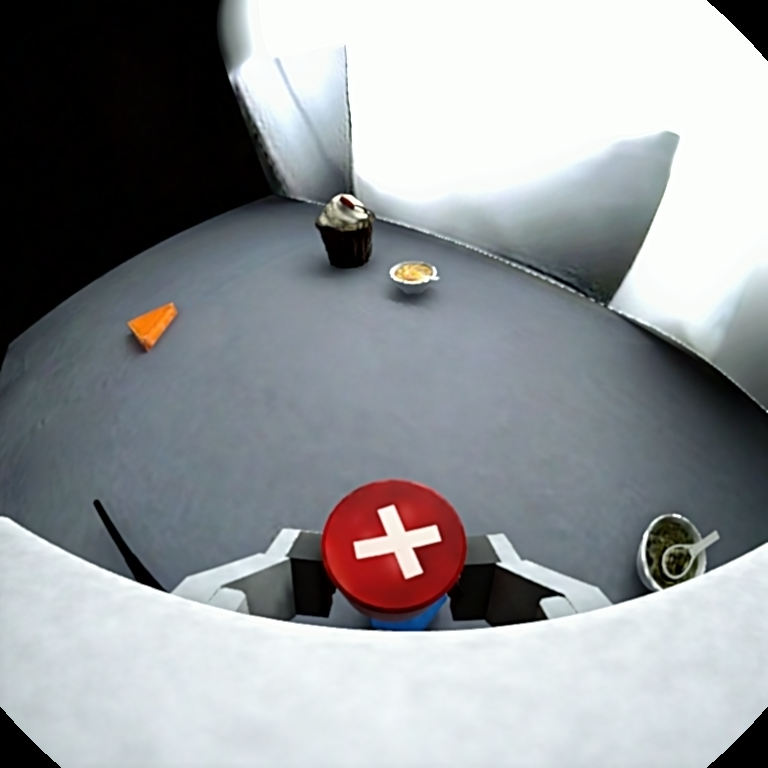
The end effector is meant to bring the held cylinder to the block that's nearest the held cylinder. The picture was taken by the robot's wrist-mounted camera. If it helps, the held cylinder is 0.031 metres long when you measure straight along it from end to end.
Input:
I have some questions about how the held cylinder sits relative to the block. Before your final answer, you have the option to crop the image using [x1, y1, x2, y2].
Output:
[310, 490, 480, 660]
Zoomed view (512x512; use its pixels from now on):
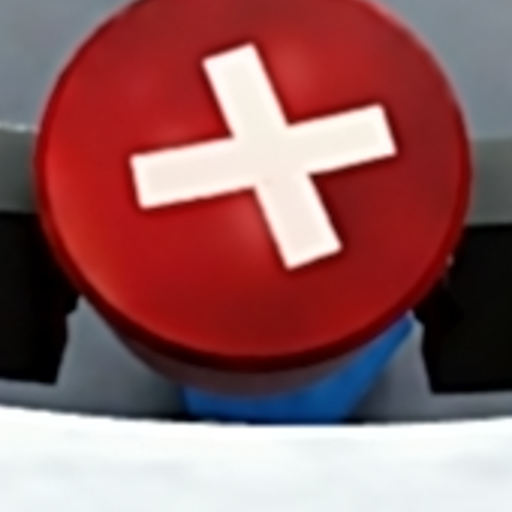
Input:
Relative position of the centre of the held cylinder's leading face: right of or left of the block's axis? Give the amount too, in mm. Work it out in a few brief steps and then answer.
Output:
Leading end at [247, 245], block at [278, 312]
Gap along the axis ≈ 28.7 mm
Pushed straight on, it lands at [258, 292]
Its miss has a component of 18.8 px left
Scale that way ≈ 8.37 px/mm
Offset = 18.8 / 8.37 = 2.2 mm
So: 2.2 mm left
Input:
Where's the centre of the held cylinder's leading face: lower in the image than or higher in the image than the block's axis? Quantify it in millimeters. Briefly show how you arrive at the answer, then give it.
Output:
Leading end at [247, 245], block at [278, 312]
Gap along the axis ≈ 28.7 mm
Pushed straight on, it lands at [258, 292]
Its miss has a component of 20.2 px up in the image
Scale that way ≈ 7.79 px/mm
Offset = 20.2 / 7.79 = 2.6 mm
So: 2.6 mm higher
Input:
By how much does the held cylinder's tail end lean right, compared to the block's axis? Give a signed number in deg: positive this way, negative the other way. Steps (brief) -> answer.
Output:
Leading end at [247, 245]
30 mm back along its center line: [253, 157]
If it were straight, that would be at [225, 158]
The difference has a component of 28.6 px right
At about 14.35 px/mm, that's 28.6 / 14.35 = 2.0 mm
Its tail end leans asin(2.0 / 30) = 4° that way, so its leading end points left
So: 4
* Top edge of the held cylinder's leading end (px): [245, 99]
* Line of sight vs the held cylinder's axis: 12 degrees
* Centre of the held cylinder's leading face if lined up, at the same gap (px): [271, 270]
